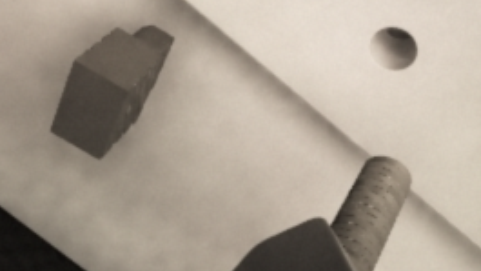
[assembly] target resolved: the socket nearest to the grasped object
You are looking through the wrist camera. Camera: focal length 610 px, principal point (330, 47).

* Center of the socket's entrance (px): (392, 49)
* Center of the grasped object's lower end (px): (387, 175)
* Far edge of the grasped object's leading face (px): (383, 191)
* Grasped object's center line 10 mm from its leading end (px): (364, 221)
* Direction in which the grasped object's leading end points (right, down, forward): [0.41, -0.52, 0.75]
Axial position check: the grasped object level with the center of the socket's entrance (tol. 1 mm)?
No
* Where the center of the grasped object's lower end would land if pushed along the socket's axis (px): (407, 94)
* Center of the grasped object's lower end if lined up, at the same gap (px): (369, 122)
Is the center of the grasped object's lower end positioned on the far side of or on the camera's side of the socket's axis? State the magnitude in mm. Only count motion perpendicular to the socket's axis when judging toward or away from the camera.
Far side, 8.8 mm
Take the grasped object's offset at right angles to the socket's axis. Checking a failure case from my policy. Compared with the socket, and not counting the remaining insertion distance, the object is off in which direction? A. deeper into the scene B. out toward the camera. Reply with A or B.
A
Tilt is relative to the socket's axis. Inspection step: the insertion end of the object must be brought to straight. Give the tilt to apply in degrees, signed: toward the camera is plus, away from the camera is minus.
-9°
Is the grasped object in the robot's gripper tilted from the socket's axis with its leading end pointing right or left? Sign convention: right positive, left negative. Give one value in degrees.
9
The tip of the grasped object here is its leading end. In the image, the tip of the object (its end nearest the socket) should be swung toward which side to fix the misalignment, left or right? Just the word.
left
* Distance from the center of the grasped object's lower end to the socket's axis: 10.1 mm
